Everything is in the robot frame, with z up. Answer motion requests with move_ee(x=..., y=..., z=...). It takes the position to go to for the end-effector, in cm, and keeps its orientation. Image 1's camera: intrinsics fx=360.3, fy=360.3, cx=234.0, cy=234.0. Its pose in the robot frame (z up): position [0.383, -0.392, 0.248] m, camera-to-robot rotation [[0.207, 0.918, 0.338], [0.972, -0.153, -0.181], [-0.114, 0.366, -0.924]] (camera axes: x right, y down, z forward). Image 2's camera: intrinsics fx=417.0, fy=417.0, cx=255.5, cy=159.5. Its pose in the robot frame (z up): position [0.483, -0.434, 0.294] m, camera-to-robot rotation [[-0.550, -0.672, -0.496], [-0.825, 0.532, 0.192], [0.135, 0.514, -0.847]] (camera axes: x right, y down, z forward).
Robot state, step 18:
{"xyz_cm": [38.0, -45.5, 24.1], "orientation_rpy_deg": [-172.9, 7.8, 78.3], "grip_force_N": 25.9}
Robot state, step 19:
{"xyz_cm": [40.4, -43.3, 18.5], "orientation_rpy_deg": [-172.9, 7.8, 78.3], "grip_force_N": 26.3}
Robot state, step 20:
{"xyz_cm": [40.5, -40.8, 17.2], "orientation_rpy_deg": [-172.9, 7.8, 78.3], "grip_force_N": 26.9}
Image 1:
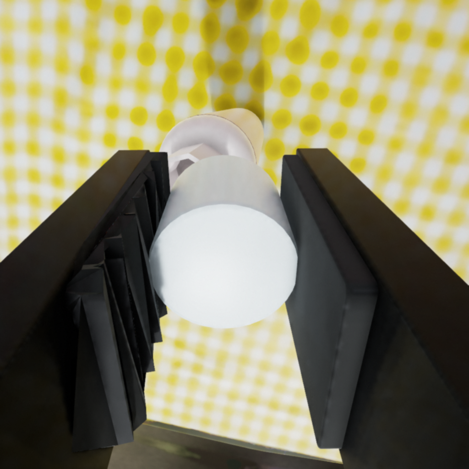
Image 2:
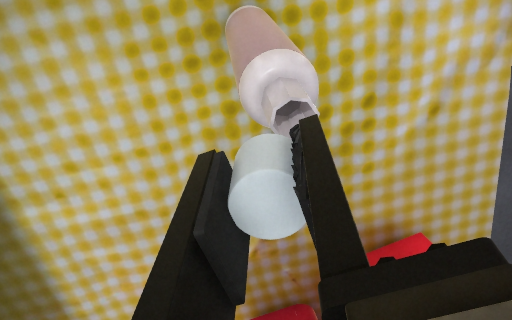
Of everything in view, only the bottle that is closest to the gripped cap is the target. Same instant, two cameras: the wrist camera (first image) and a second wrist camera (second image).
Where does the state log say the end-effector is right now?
[40.5, -40.8, 17.2]

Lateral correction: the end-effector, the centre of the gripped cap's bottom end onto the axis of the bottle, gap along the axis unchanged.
move_ee(x=40.3, y=-42.3, z=17.2)

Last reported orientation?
[-172.9, 7.8, 78.3]
